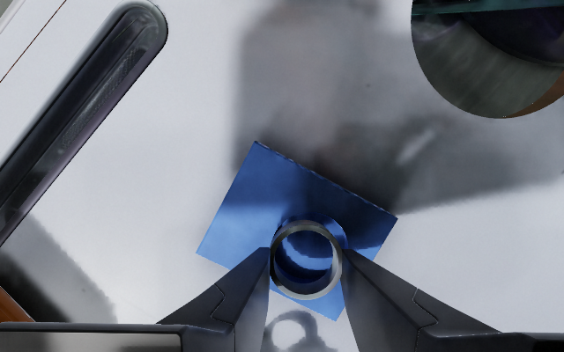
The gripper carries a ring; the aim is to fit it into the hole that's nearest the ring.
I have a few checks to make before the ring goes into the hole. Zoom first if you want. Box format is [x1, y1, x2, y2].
[190, 160, 380, 350]
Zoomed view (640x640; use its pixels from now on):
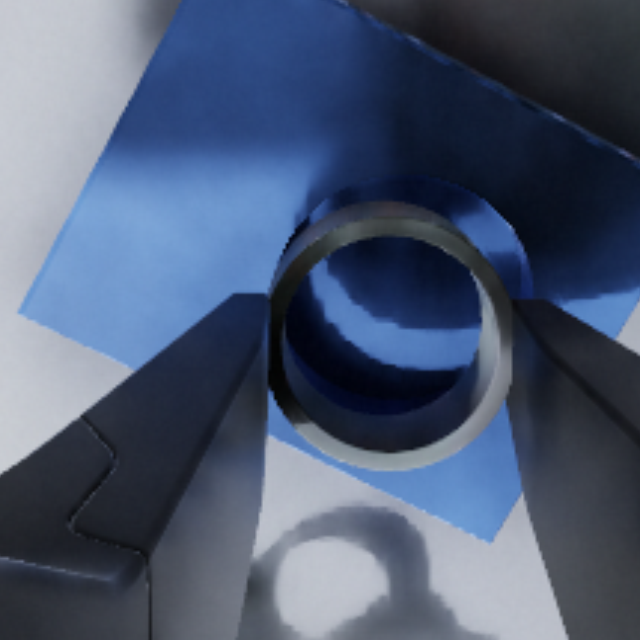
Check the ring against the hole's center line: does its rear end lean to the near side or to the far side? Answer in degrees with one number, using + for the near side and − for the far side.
8
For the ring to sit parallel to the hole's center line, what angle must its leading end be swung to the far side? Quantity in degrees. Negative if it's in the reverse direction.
-8
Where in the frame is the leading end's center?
[382, 316]
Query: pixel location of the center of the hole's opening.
[402, 301]
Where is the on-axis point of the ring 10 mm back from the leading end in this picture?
[390, 343]
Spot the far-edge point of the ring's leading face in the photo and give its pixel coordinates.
[414, 428]
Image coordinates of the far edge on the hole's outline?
[435, 419]
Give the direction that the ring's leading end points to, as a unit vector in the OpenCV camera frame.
[0.00, -0.01, 1.00]
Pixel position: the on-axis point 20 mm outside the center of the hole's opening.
[427, 380]
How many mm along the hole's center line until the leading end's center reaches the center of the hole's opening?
3.0 mm
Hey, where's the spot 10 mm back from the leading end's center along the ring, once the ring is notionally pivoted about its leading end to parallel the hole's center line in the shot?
[392, 355]
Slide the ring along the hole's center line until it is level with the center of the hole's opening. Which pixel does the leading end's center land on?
[380, 306]
